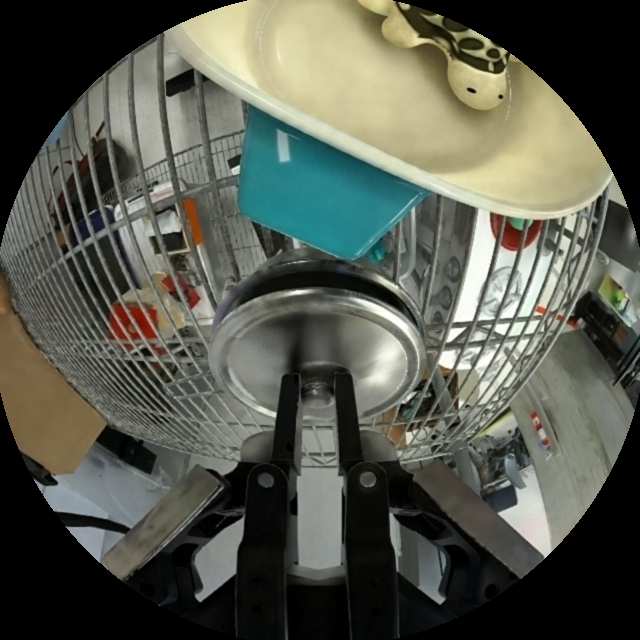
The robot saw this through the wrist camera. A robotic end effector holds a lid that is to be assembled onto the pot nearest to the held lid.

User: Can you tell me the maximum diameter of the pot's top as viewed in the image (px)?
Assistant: 216 px

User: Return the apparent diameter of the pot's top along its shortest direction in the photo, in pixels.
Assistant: 153 px

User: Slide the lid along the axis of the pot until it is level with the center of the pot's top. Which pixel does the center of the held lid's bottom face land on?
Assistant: (317, 371)

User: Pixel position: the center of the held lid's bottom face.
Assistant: (317, 380)

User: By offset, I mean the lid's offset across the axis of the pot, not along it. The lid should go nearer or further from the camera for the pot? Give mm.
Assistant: Nearer, 6 mm.

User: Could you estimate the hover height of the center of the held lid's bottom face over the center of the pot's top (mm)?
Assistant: 5 mm

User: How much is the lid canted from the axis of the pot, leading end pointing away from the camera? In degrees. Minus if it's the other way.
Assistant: -2

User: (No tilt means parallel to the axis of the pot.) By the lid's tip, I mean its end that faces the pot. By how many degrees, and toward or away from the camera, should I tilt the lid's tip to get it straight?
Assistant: 2 degrees, away from the camera.

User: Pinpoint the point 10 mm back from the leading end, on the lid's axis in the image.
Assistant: (317, 399)

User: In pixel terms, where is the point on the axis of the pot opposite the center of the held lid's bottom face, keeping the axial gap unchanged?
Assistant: (318, 373)

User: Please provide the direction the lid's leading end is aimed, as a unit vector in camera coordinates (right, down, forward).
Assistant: [0.00, -0.65, 0.76]

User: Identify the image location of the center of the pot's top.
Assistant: (318, 364)

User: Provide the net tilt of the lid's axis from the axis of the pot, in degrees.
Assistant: 2°
